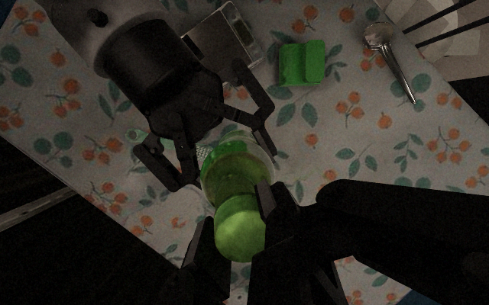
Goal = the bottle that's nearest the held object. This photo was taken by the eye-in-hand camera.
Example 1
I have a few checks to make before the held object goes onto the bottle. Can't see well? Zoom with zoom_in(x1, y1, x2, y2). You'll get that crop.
zoom_in(190, 150, 300, 260)
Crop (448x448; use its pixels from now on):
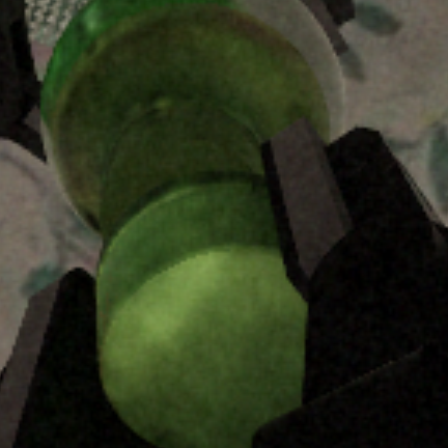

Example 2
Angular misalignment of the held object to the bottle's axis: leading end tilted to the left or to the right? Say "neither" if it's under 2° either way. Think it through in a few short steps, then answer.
Leading end at [214, 272]
10 mm back along its center line: [224, 322]
If it were straight, that would be at [214, 309]
The difference has a component of 10.6 px to the right
At about 8.4 px/mm, that's 10.6 / 8.4 = 1.3 mm
Its back end leans asin(1.3 / 10) = 7° that way, so its leading end points to the left
Answer: left

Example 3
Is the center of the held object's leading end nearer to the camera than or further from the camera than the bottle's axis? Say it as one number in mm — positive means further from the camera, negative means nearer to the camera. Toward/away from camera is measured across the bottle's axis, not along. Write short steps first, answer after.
Leading end at [214, 272], bottle at [184, 220]
Gap along the axis ≈ 18.3 mm
Pushed straight on, it lands at [215, 217]
Its miss has a component of 4.2 px nearer to the camera
Scale that way ≈ 6.42 px/mm
Offset = 4.2 / 6.42 = 0.7 mm
Answer: -0.7

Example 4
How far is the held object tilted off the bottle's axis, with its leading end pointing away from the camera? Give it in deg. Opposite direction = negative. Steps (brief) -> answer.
Leading end at [214, 272]
10 mm back along its center line: [224, 322]
If it were straight, that would be at [214, 309]
The difference has a component of 13.2 px further from the camera
At about 7.82 px/mm, that's 13.2 / 7.82 = 1.7 mm
Its back end leans asin(1.7 / 10) = 10° that way, so its leading end points nearer to the camera
Answer: -10

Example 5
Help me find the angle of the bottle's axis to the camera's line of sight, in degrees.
22°

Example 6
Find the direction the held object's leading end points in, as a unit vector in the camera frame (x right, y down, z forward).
[-0.12, -0.34, 0.93]

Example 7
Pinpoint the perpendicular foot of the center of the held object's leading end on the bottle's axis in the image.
[179, 275]

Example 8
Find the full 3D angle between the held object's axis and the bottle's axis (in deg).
12°
